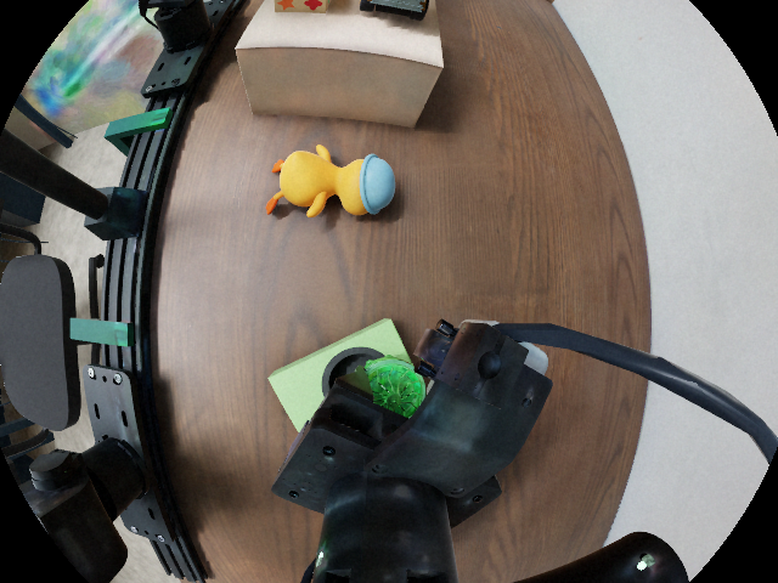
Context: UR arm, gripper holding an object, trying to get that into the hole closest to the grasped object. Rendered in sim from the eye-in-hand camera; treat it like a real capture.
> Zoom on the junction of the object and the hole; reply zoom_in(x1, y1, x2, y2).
zoom_in(250, 270, 450, 470)
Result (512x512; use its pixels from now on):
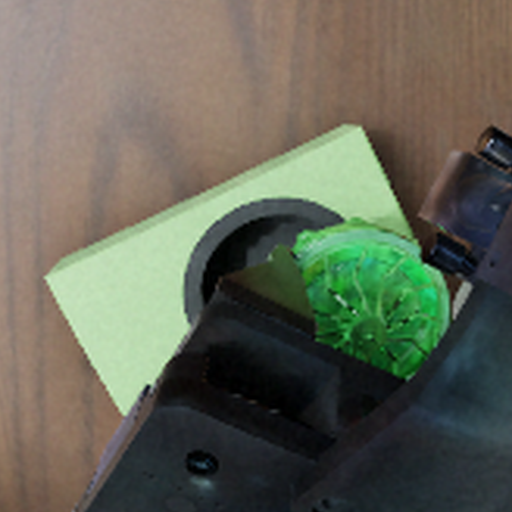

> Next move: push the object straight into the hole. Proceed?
No. Tilt the object's rear end 3.2 degrees right and 4.6 degrees up in the image, pivoting on its leading end. Move the object 18.2 mm left and 3.2 mm down in the image. Then slide it straight in.
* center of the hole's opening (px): (282, 293)
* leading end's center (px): (349, 295)
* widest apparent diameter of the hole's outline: 162 px
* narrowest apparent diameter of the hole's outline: 153 px
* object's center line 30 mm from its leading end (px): (366, 330)
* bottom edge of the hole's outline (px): (283, 369)
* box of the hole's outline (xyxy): [200, 214, 361, 369]
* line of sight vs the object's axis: 20.5 degrees

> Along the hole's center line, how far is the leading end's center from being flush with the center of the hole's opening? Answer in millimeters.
Can't tell exactly at this size: about 9 to 34 mm. A closer look would settle it.
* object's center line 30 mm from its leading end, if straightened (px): (372, 321)
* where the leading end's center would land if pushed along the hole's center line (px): (338, 282)
